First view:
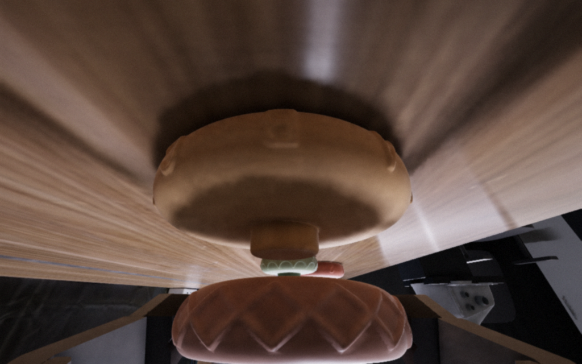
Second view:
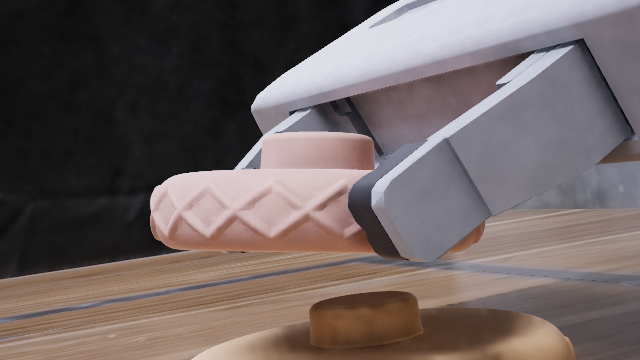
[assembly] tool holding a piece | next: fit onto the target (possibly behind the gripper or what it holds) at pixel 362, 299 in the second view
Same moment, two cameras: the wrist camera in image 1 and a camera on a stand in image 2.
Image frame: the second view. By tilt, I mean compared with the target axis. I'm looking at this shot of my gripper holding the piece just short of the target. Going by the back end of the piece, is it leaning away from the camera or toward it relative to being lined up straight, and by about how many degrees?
Away from the camera, 5°
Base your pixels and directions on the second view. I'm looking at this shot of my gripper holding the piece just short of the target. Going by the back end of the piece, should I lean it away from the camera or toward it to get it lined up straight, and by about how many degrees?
Toward the camera, 5°
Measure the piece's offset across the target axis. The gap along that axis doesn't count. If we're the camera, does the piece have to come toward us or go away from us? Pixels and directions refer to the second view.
away from us
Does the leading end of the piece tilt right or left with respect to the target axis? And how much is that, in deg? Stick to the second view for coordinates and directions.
7° left
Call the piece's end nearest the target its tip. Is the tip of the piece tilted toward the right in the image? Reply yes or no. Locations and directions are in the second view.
no
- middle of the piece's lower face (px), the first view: (291, 296)
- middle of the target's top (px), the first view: (284, 255)
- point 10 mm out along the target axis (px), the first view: (284, 285)
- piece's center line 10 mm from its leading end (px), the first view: (291, 329)
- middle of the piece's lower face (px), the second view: (316, 250)
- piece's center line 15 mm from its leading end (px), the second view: (317, 185)
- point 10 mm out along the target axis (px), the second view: (357, 257)
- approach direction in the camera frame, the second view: [0.12, 0.99, 0.02]
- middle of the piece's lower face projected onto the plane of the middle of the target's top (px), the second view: (323, 308)
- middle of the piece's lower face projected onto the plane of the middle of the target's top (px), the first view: (291, 260)
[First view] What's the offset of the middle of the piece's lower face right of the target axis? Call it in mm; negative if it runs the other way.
2.6
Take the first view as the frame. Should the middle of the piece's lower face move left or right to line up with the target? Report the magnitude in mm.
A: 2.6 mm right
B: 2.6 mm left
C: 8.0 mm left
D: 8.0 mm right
B
